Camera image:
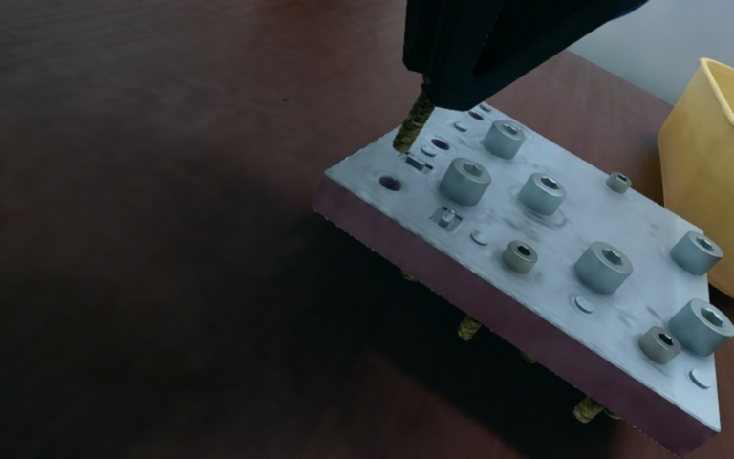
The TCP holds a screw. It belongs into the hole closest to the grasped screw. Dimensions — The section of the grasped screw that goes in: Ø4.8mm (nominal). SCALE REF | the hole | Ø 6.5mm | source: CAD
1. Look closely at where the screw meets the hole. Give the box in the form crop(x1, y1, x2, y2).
crop(340, 70, 480, 210)
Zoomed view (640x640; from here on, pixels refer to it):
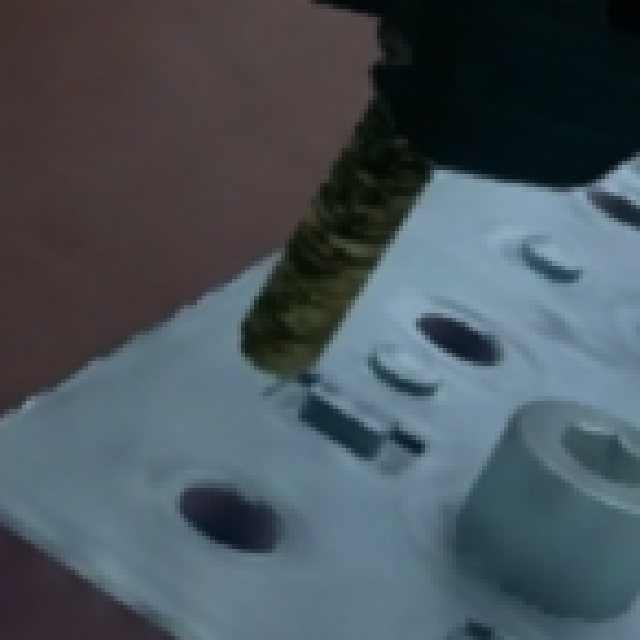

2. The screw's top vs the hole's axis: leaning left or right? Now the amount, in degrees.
Right, 4 deg

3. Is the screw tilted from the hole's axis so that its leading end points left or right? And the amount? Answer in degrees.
Left, 4 deg

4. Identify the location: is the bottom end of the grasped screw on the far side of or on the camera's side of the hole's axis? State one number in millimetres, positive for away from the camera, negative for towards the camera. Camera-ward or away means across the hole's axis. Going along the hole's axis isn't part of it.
-1.8

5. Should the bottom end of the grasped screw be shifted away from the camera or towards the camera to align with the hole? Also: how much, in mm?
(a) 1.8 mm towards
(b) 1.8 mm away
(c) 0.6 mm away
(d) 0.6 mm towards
b

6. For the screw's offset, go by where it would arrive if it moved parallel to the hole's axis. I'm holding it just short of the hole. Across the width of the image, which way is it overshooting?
To the left.

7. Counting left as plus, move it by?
-2.0 mm
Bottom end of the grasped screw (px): (269, 359)
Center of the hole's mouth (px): (230, 515)
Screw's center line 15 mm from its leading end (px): (396, 146)
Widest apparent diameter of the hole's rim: 110 px
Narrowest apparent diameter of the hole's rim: 54 px
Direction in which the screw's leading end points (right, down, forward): [-0.41, 0.66, 0.63]
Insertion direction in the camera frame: [-0.36, 0.74, 0.57]
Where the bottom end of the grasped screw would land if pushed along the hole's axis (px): (193, 514)
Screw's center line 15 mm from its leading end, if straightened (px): (380, 128)
